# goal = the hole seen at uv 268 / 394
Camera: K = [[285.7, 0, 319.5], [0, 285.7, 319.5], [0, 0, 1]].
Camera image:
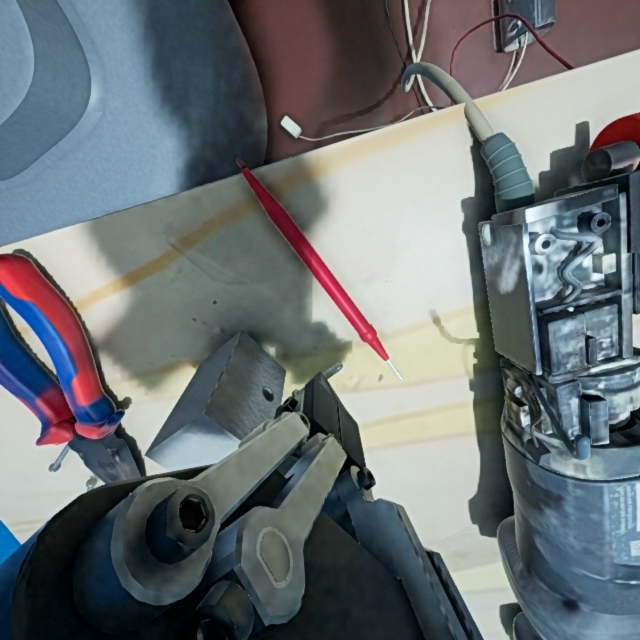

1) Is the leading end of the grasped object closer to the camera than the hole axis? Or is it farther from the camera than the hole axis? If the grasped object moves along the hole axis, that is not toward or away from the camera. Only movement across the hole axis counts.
Farther
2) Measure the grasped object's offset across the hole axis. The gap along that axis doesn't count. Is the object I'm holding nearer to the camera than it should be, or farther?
It's farther than it should be.
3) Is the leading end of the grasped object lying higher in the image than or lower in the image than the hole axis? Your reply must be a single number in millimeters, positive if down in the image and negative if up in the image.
9.0
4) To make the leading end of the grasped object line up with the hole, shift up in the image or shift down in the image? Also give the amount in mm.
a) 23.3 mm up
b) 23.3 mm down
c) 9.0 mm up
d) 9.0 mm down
c
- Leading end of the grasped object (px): [295, 397]
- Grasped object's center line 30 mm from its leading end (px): [338, 366]
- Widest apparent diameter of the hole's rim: 16 px
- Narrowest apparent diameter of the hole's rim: 9 px
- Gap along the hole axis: 8.4 mm
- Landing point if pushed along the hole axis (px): [283, 405]
